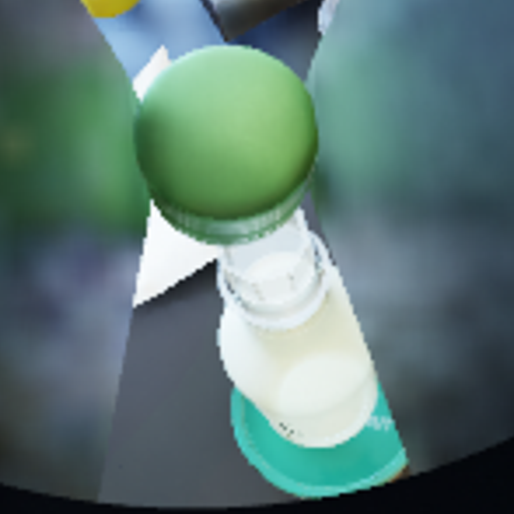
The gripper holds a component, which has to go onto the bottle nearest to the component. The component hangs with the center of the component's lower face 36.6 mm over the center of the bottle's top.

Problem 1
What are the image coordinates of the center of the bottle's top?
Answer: (261, 237)
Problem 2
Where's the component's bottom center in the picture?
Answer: (227, 165)
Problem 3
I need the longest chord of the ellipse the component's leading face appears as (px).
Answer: 165 px
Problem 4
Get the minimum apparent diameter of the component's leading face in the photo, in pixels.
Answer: 156 px
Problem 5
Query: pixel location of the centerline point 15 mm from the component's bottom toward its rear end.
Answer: (226, 131)
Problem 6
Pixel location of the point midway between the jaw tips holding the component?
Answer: (217, 132)
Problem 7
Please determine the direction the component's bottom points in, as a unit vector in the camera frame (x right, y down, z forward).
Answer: [0.02, 0.36, 0.93]
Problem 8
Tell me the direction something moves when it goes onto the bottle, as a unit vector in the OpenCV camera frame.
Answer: [0.22, 0.58, 0.78]
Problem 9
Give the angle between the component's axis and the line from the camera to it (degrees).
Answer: 17.7 degrees
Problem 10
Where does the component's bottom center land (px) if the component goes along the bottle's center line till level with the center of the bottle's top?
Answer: (265, 262)
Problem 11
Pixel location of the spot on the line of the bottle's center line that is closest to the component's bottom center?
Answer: (223, 136)
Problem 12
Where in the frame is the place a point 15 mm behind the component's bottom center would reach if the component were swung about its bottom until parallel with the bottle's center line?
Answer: (203, 106)
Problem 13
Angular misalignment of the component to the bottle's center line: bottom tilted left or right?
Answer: Left
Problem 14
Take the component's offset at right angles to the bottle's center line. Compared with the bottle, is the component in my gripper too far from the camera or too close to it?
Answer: It's too close to the camera.
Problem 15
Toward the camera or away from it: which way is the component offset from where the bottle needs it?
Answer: Toward
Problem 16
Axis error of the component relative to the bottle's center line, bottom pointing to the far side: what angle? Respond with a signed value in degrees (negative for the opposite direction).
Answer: 18.5
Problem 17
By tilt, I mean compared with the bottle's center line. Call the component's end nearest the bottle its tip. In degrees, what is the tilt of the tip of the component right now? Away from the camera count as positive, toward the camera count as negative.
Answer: +18.5°
